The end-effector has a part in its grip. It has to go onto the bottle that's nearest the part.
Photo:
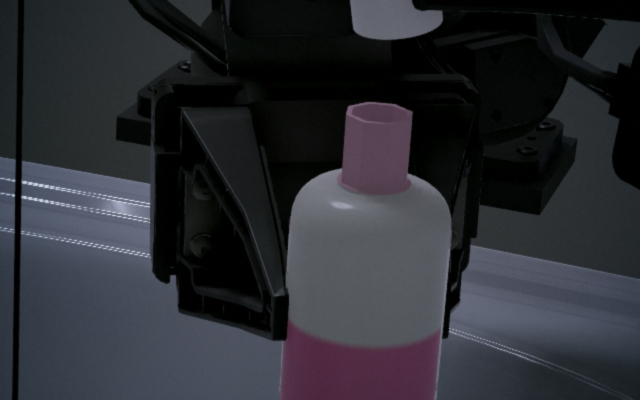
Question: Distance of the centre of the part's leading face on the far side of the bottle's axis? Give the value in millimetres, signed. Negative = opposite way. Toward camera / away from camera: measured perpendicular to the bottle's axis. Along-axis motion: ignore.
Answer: 3
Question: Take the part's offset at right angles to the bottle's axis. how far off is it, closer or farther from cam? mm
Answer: farther, 3 mm
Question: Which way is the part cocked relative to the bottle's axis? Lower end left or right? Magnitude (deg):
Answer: Right, 10°
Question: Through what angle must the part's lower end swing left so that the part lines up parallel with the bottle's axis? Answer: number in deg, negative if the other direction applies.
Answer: 10
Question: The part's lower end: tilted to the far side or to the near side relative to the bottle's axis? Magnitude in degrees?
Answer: Far side, 5°
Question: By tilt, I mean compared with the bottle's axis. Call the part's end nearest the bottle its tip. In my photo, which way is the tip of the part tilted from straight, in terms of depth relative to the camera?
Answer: Away from the camera
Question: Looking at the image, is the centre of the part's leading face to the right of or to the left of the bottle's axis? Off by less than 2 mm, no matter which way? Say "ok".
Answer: Right
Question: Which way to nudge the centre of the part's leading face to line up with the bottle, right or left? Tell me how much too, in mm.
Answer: Left, 3 mm
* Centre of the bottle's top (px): (380, 113)
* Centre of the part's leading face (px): (397, 22)
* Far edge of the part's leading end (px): (398, 7)
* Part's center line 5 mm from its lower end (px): (396, 5)
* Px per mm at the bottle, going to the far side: 1.2
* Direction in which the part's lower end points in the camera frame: [0.11, 0.90, 0.42]
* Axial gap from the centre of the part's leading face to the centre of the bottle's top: 24 mm
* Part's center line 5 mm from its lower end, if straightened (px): (399, 4)
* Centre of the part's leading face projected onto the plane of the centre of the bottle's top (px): (390, 110)
